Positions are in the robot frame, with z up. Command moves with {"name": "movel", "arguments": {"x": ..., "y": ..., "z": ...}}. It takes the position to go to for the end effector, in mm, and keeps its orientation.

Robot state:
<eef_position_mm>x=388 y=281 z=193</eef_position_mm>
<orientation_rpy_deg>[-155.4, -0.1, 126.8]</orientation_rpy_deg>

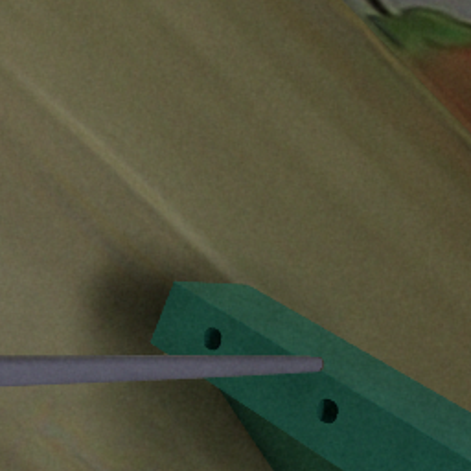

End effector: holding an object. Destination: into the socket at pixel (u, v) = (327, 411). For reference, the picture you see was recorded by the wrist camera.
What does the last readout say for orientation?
[-155.4, -0.1, 126.8]
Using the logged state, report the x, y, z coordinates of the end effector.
x=388 y=281 z=193
